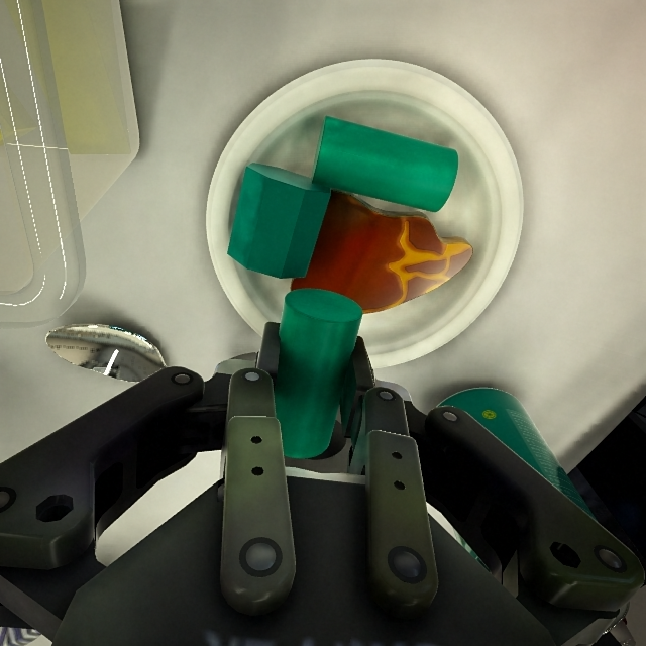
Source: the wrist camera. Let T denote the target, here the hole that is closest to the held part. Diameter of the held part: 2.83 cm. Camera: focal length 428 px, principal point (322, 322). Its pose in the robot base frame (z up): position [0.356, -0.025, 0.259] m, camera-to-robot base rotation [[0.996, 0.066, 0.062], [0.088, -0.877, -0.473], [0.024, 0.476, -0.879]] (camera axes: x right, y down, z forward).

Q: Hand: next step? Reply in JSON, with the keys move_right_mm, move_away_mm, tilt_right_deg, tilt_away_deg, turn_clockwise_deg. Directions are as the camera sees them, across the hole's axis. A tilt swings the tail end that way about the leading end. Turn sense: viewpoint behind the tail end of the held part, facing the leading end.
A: {"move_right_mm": 7.3, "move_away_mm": 18.1, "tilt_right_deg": -6, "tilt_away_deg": -3, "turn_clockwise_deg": 0}
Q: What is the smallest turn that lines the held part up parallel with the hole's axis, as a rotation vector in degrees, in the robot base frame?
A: [3, 0, 6]
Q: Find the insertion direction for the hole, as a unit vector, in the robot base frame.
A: [0.00, -1.00, 0.00]
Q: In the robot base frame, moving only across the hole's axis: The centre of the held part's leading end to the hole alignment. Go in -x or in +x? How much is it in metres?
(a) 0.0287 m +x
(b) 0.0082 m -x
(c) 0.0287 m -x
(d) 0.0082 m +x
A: d
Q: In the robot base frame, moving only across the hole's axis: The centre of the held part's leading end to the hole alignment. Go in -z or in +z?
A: -z
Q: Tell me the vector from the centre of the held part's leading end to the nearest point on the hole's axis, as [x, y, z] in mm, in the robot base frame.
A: [8.2, 0.0, -17.7]
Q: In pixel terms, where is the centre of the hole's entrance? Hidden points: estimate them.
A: (313, 434)
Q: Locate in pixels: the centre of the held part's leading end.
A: (296, 434)
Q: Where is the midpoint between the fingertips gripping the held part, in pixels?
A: (310, 351)
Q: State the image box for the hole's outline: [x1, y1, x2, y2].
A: [279, 411, 346, 459]
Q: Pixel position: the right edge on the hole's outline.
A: (346, 437)
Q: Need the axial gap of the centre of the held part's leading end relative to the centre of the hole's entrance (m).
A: 0.0160 m
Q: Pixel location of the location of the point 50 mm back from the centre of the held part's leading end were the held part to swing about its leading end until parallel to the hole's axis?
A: (304, 328)
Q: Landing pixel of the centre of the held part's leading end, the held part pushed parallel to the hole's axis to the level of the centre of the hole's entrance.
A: (294, 462)
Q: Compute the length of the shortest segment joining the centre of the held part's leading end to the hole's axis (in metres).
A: 0.0196 m
